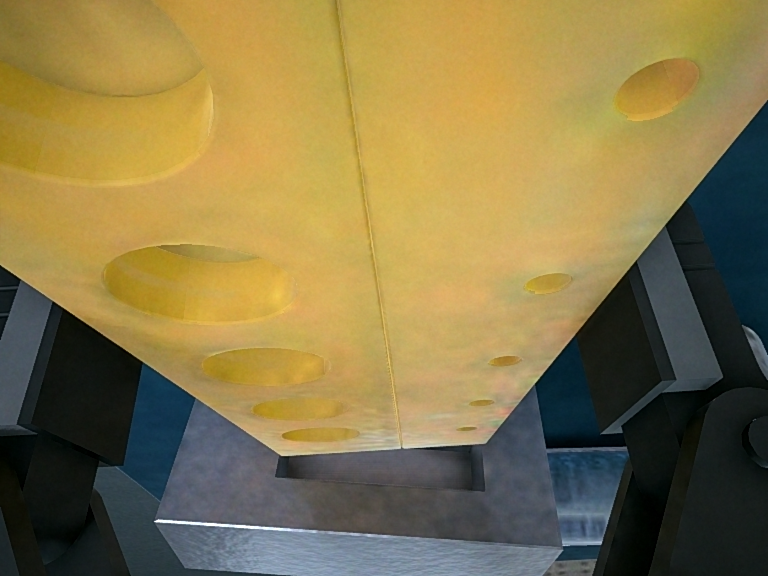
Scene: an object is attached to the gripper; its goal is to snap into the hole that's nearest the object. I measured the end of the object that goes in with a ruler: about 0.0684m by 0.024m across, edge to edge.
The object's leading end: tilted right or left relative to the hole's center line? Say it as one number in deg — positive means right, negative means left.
3.7
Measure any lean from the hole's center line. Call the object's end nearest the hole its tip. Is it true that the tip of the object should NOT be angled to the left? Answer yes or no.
no
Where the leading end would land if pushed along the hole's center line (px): [380, 428]
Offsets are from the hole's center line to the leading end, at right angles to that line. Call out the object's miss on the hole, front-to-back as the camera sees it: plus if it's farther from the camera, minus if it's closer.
+7.9 mm
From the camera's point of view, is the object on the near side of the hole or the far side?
The far side.
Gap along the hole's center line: 9.7 mm
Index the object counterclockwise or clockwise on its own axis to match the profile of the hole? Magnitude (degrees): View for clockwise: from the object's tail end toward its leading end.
5.8 degrees clockwise
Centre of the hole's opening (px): [382, 449]
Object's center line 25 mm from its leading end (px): [377, 396]
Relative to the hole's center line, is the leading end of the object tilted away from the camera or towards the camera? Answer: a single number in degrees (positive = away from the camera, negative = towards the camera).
19.2
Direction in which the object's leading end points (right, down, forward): [0.04, 0.42, 0.90]
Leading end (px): [381, 414]
